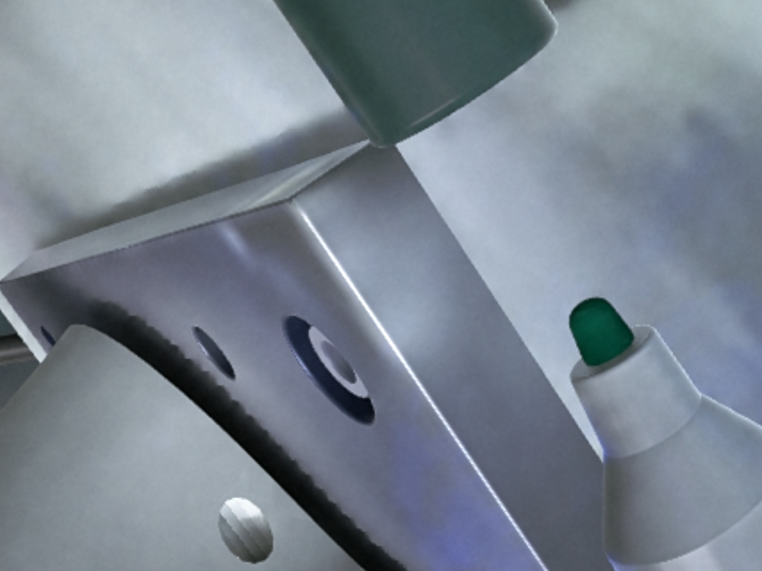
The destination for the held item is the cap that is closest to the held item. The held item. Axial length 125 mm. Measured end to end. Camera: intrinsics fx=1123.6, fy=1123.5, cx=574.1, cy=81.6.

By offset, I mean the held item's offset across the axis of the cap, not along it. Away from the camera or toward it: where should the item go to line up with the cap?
Away from it

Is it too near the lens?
Yes

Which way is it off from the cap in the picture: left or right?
Left

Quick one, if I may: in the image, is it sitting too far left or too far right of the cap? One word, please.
left

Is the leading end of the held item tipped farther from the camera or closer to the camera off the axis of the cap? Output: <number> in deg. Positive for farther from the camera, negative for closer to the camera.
5

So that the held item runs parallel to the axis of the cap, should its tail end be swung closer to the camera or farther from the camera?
farther

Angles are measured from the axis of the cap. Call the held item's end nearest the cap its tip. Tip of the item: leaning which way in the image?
Right

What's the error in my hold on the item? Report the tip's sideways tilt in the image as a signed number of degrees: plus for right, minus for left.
4°
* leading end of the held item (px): [582, 302]
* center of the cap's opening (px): [468, 87]
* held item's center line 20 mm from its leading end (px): [719, 539]
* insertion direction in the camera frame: [-0.54, -0.83, -0.16]
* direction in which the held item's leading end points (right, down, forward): [-0.49, -0.87, -0.07]
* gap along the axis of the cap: 16.1 mm
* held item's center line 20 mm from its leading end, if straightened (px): [727, 519]
